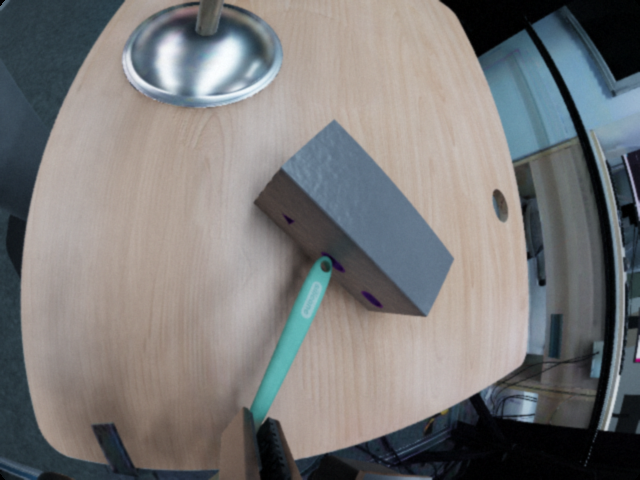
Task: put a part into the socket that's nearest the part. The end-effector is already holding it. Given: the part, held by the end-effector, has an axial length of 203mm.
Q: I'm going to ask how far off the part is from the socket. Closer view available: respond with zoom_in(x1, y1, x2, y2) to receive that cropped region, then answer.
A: zoom_in(250, 200, 370, 320)
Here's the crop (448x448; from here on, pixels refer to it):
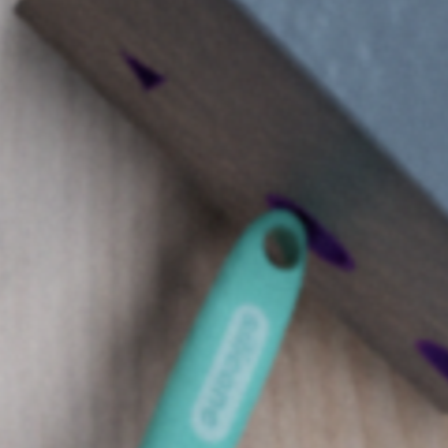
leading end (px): [289, 215]
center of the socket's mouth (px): [310, 233]
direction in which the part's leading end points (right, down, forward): [0.36, -0.75, 0.56]
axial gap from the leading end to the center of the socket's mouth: 0 mm
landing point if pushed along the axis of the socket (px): [290, 213]
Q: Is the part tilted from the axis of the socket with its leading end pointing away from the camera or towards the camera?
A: away
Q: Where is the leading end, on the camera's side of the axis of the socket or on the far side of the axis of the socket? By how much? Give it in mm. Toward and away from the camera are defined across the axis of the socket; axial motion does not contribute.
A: camera's side, 2 mm
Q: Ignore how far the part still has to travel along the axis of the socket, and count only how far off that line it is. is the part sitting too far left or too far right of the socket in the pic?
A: too far left
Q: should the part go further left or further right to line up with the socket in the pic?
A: further right
